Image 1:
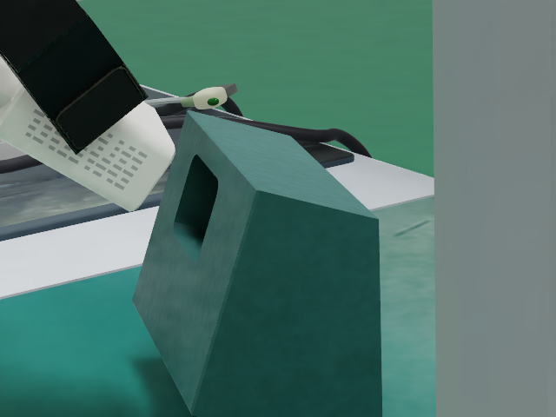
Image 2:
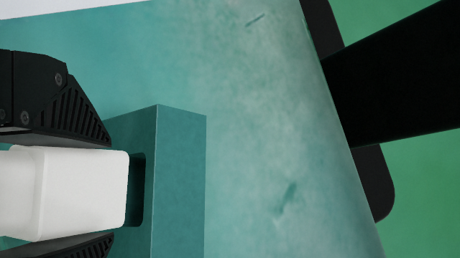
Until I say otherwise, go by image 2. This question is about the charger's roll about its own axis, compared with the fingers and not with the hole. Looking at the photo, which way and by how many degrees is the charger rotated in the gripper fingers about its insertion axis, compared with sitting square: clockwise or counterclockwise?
clockwise, 7.8°
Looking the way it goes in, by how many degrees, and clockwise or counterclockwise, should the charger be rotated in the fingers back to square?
It should be rotated 7.8° counterclockwise back to square.
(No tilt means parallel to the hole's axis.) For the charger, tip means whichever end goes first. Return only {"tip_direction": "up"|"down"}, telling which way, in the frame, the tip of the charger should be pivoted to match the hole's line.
{"tip_direction": "down"}
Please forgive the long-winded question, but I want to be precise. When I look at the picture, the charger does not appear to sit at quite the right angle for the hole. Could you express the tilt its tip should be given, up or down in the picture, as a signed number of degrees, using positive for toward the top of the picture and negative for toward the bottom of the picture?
-5.0°
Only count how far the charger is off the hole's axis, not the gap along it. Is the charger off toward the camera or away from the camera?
toward the camera
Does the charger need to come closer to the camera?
No.
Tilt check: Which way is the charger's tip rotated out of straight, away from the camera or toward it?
The tip is rotated 17.4° away from the camera.
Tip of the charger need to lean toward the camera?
Yes
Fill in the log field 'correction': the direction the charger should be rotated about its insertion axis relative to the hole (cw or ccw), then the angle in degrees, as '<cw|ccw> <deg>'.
ccw 7.9
